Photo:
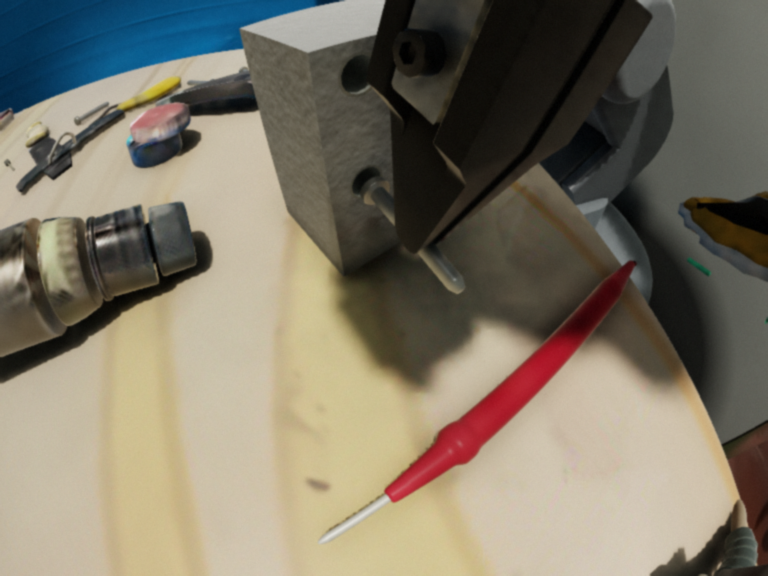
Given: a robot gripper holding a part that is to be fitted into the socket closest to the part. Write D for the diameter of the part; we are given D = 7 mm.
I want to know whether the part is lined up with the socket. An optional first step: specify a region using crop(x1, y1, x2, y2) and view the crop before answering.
crop(300, 130, 470, 300)
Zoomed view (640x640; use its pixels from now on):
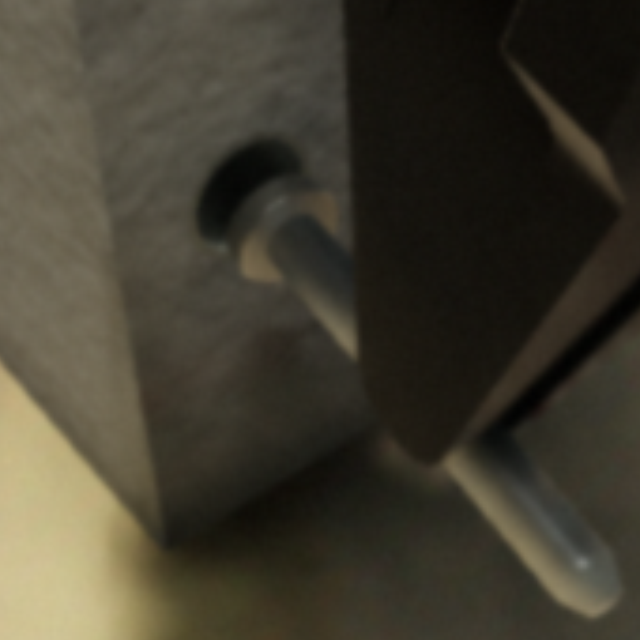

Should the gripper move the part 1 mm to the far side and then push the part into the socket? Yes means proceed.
No. Swing the part's rear end 7° toward the top of the picture and 3° to the near side, pivoting on its leading end. Then make that move, and push it straight in.
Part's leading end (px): (265, 209)
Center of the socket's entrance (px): (250, 196)
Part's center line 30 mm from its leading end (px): (584, 576)
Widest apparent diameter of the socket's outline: 131 px
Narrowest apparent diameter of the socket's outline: 83 px
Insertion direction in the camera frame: [-0.61, -0.66, 0.44]
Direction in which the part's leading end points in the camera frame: [-0.56, -0.75, 0.36]
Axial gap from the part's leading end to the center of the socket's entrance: 2 mm
